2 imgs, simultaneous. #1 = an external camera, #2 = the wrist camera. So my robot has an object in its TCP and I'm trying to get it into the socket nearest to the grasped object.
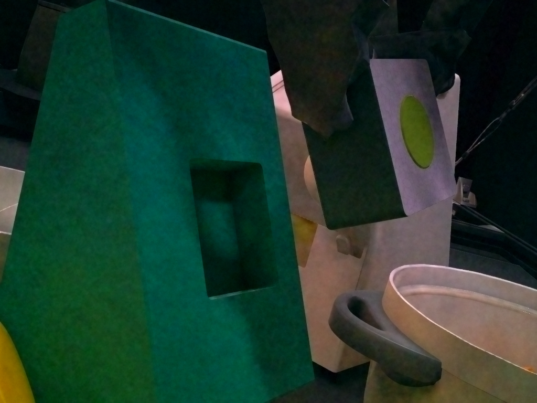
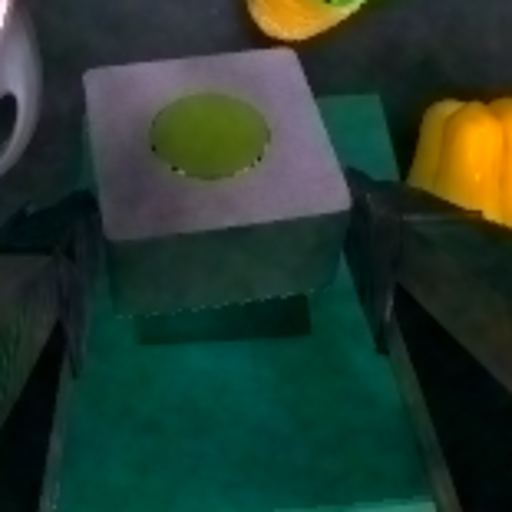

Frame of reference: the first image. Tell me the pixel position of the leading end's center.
(343, 150)
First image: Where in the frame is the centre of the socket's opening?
(237, 226)
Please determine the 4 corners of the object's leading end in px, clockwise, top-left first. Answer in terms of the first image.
(290, 83), (357, 79), (387, 207), (326, 232)
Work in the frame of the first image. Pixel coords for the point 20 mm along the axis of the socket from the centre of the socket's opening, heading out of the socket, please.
(298, 215)
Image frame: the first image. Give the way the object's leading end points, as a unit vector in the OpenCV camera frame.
[-0.81, 0.18, 0.56]
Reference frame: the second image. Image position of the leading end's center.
(207, 218)
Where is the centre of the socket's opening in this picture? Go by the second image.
(221, 266)
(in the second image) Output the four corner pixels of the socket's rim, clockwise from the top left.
(135, 204), (299, 193), (318, 334), (132, 346)
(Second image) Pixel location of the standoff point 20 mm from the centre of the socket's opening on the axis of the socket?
(217, 207)
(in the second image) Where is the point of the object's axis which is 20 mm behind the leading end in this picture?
(209, 139)
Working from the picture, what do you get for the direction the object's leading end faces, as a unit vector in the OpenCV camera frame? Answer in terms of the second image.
[0.02, 0.73, 0.69]
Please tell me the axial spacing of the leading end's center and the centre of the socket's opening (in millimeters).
35 mm
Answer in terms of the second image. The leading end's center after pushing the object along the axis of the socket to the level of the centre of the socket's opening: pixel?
(216, 324)
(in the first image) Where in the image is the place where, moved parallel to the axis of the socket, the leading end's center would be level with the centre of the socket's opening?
(233, 174)
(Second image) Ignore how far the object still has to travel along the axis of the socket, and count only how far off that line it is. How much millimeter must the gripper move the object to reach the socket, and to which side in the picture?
2 mm to the right
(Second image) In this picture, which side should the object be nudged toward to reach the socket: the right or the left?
It should be nudged toward the right.
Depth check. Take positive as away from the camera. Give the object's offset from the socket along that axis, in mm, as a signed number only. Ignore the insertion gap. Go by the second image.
-15
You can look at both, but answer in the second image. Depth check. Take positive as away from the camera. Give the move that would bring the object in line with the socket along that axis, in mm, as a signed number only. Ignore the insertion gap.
+15
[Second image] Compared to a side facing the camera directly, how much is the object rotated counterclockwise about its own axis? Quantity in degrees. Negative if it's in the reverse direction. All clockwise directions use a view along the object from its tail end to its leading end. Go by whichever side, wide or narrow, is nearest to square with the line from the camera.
12
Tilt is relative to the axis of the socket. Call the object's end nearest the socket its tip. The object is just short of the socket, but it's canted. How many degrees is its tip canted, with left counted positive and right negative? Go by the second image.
+4°
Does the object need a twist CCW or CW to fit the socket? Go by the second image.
It needs an 8° twist CW.
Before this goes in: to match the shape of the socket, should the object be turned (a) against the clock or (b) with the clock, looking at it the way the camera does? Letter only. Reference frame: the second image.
b
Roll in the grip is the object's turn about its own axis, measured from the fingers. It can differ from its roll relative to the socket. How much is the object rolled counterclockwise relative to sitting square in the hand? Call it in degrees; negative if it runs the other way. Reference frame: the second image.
7
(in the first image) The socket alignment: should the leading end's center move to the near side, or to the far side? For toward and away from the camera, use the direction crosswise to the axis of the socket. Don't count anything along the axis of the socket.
Near side
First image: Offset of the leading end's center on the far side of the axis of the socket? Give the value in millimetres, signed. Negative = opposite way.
3
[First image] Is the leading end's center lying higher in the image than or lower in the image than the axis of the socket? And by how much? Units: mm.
Higher, 15 mm
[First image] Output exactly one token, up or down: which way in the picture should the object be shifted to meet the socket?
down
